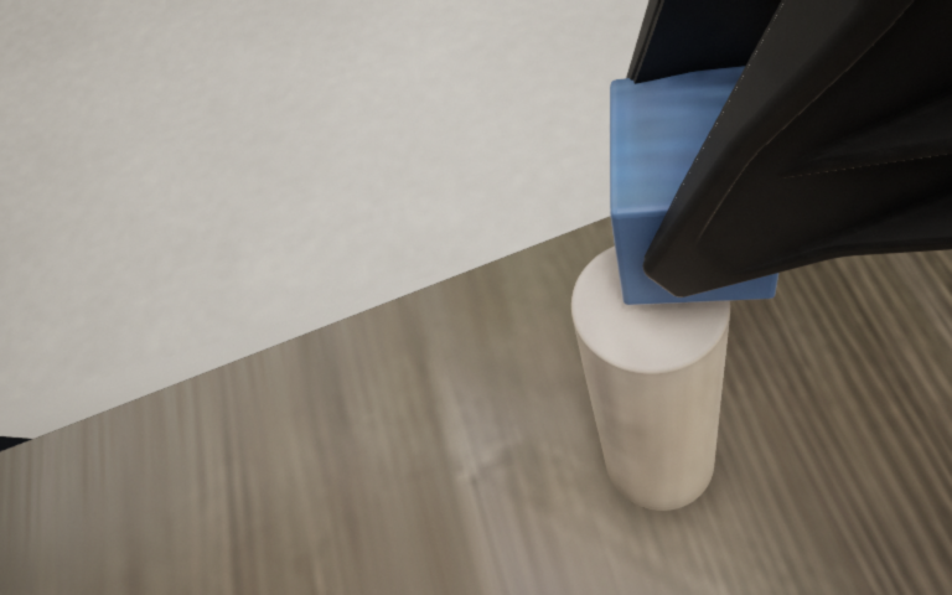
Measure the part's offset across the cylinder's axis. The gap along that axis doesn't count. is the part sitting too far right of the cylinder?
yes

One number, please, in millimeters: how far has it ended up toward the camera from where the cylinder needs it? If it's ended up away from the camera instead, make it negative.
-12.6 mm

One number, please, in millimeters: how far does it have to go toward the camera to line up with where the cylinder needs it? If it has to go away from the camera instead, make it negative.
+12.6 mm

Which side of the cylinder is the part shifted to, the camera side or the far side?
The far side, 12.6 mm.
